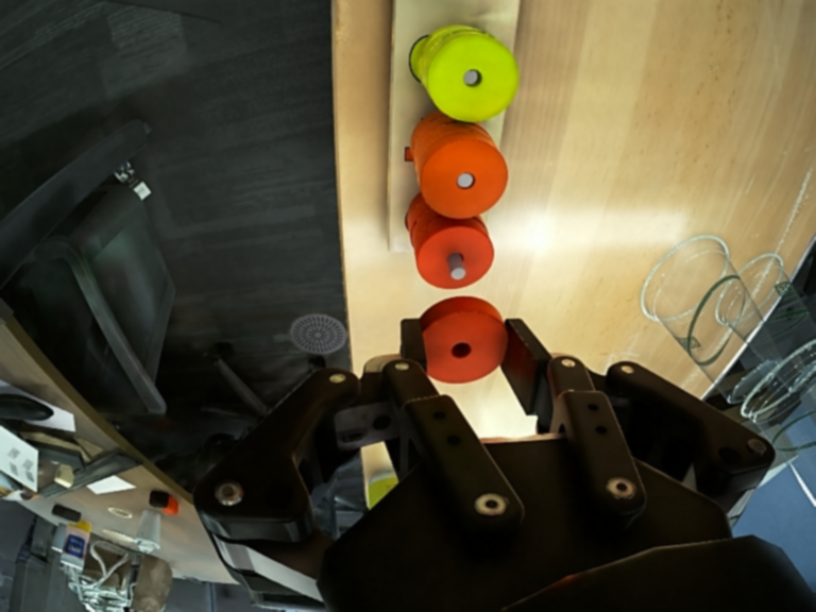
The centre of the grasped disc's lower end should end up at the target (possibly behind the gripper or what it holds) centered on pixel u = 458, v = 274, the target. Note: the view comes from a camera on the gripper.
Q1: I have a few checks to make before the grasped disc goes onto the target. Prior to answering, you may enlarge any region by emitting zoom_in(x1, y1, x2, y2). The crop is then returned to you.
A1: zoom_in(370, 250, 510, 390)
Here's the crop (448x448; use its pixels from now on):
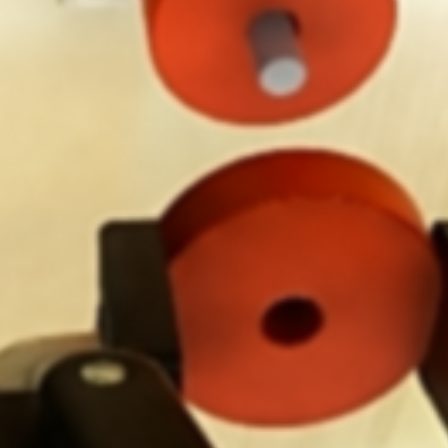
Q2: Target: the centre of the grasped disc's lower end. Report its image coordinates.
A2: (285, 269)
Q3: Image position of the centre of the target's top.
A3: (283, 77)
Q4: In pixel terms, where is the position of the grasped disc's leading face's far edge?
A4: (314, 371)
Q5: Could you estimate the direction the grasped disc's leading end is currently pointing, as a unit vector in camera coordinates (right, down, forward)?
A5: [-0.05, -0.56, 0.83]
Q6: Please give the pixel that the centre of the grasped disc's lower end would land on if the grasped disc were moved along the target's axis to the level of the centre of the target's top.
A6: (246, 114)
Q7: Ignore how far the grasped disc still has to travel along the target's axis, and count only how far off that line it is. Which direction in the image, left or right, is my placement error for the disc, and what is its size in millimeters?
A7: Left, 6.4 mm
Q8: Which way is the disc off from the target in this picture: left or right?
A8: left
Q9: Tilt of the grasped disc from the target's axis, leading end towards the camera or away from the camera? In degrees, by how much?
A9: Away, 9.7 degrees
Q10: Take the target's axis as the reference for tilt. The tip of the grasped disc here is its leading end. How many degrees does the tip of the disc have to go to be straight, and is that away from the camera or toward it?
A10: 9.7°, toward the camera
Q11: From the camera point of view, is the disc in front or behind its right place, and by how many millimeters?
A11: Behind, 4.8 mm
